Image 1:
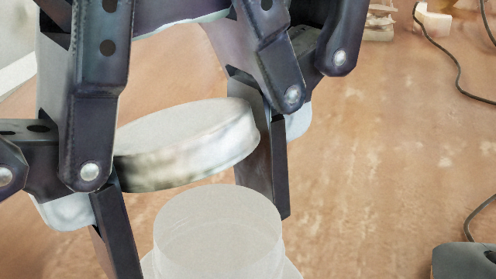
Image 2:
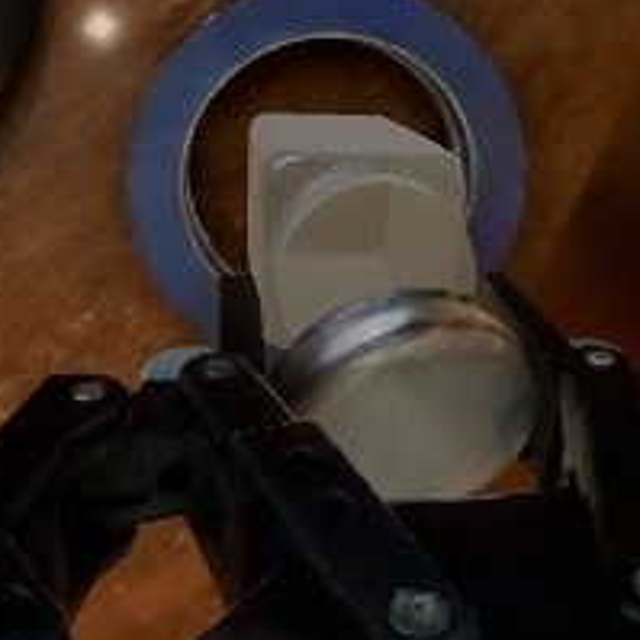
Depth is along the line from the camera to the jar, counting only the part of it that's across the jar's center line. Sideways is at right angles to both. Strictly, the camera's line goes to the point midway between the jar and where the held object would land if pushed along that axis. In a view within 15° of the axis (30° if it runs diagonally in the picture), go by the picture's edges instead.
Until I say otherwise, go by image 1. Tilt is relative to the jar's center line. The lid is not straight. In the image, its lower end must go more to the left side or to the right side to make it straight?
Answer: left
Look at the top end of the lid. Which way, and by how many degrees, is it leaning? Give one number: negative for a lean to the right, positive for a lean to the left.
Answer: +13°
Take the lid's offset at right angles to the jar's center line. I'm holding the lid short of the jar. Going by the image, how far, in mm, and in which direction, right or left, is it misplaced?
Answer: 8 mm, left
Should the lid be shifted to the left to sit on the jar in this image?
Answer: No
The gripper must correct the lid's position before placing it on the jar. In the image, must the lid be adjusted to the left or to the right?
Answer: To the right
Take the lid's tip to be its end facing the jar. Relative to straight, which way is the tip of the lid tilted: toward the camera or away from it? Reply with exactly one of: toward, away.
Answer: toward
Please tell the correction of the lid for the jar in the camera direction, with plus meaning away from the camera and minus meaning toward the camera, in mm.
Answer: -13 mm
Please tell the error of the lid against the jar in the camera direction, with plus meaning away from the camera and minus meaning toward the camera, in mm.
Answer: +13 mm
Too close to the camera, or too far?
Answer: Too far.
